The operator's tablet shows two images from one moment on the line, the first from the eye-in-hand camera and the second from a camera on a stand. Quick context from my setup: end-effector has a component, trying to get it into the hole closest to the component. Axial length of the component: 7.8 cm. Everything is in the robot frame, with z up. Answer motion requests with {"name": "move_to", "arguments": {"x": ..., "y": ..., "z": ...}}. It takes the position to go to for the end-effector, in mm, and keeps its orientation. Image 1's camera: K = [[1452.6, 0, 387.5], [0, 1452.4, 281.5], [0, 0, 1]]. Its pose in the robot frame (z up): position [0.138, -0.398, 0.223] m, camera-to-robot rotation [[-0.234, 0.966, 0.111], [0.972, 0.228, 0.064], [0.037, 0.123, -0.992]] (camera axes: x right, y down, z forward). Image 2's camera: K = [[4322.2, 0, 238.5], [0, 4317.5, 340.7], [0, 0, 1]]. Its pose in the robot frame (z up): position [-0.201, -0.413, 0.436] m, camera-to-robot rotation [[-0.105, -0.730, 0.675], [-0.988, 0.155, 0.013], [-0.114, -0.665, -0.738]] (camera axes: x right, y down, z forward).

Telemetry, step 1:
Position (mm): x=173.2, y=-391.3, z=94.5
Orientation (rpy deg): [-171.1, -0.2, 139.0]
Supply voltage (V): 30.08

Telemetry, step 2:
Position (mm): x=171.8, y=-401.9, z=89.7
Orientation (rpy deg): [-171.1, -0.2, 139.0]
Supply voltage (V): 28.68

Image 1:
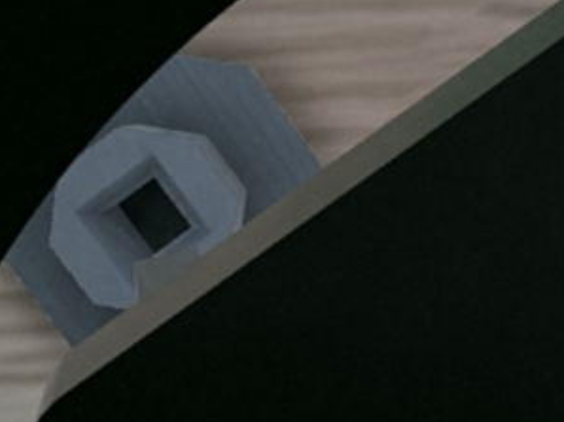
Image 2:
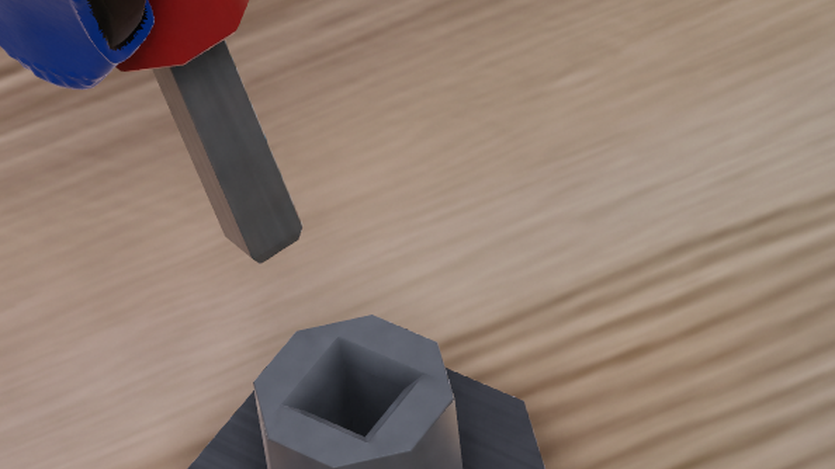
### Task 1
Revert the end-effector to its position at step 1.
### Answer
{"name": "move_to", "arguments": {"x": 173.2, "y": -391.3, "z": 94.5}}
